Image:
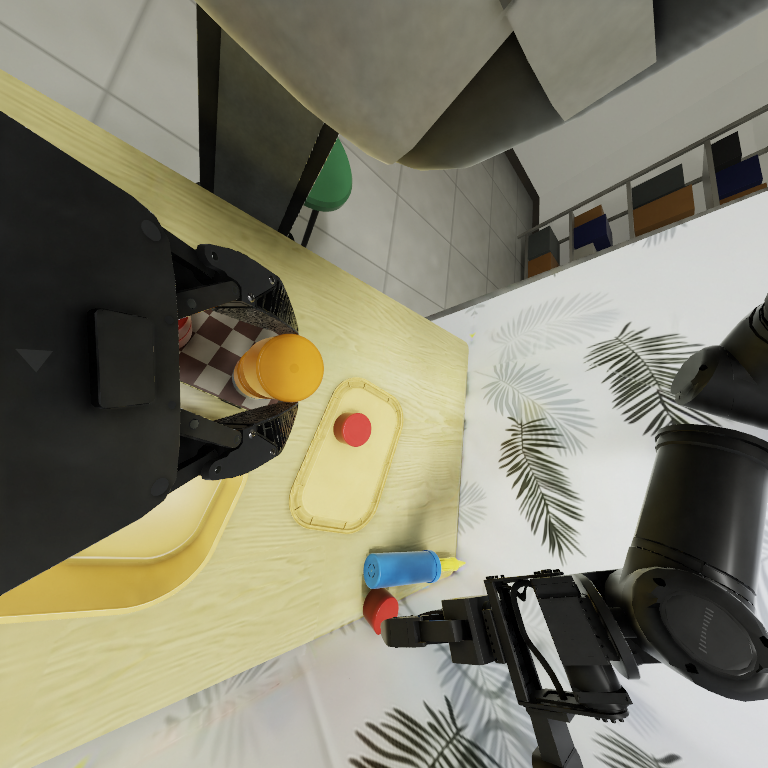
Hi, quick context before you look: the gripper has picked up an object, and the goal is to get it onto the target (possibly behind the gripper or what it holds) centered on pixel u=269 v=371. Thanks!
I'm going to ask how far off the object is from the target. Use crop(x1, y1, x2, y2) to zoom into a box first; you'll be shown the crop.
crop(210, 310, 320, 420)
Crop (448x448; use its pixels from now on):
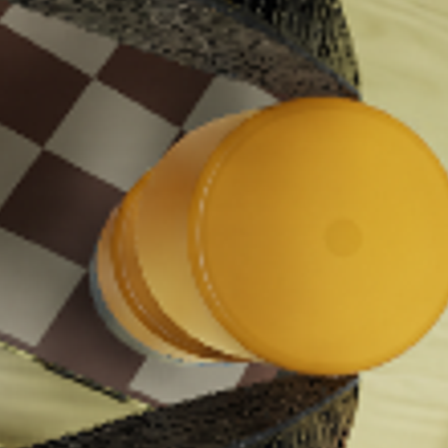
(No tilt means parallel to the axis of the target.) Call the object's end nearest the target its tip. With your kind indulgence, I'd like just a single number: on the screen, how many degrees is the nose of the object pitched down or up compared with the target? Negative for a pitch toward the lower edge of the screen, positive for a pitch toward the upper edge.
+6°
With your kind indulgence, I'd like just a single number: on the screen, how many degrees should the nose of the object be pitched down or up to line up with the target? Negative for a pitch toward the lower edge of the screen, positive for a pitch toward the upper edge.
-6°
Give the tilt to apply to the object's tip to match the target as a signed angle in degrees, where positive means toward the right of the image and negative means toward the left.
+7°
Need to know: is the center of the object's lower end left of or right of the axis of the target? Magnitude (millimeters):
0.0 mm
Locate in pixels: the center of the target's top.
[241, 252]
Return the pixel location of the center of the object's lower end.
[272, 236]
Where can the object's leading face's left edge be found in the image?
[133, 225]
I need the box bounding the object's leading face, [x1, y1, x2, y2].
[134, 113, 386, 357]
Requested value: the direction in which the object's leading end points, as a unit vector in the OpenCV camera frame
[-0.70, -0.06, 0.71]
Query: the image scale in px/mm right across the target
4.4
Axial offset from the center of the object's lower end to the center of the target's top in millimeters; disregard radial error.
Unclear when looking along the axis: roughly 16 to 43 mm. A side view would settle it.
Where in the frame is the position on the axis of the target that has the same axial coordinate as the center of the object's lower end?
[271, 238]
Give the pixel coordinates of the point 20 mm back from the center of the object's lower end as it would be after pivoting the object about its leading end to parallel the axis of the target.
[296, 225]
